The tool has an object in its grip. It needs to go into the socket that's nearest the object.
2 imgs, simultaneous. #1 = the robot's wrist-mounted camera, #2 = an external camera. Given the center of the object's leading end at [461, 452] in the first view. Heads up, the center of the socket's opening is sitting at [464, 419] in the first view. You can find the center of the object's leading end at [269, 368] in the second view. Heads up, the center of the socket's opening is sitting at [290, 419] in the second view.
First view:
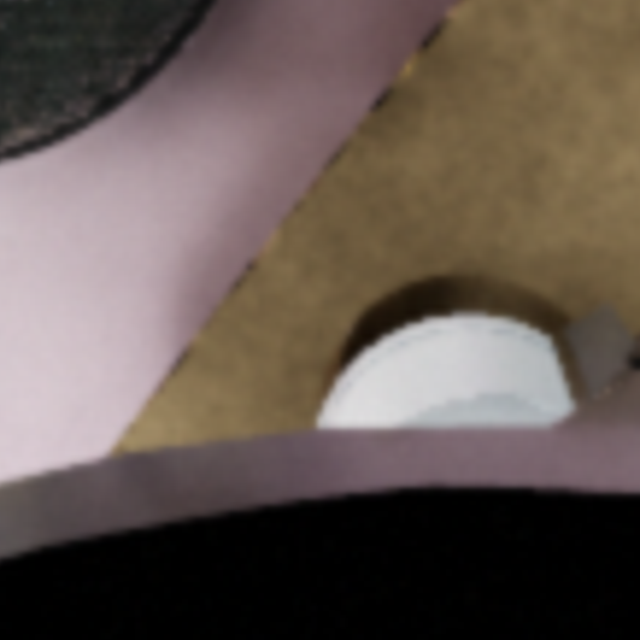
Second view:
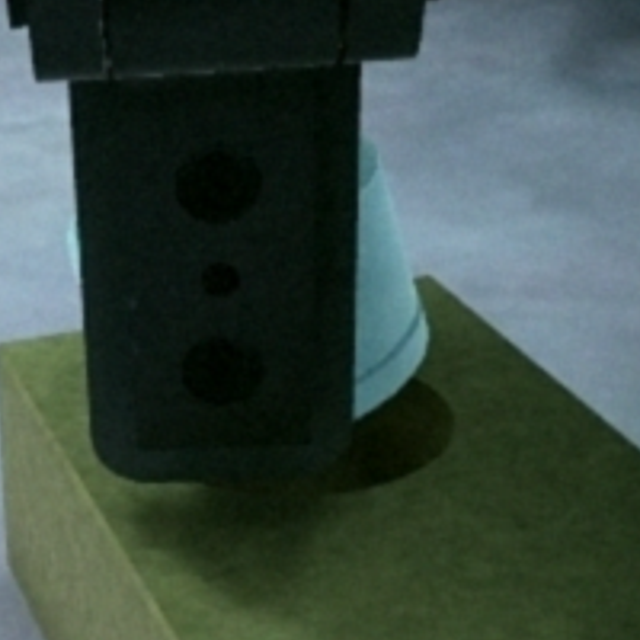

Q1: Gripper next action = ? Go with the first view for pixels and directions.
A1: Swing the object's back end 14 degrees left and 6 degrees towards the camera, pivoting on its leading end. Shift the object 1 mm left and 2 mm towards the camera. Then slide it straight in.
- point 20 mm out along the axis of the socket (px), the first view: [446, 473]
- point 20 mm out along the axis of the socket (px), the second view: [292, 221]
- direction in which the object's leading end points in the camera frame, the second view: [0.33, 0.81, 0.48]
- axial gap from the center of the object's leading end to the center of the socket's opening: 5 mm
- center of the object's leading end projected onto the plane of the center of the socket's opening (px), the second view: [269, 414]
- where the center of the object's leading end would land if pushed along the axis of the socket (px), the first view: [465, 439]
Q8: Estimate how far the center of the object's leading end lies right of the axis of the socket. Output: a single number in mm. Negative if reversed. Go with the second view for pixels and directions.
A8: -2
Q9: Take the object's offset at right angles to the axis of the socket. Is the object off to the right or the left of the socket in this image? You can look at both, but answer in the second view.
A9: The left
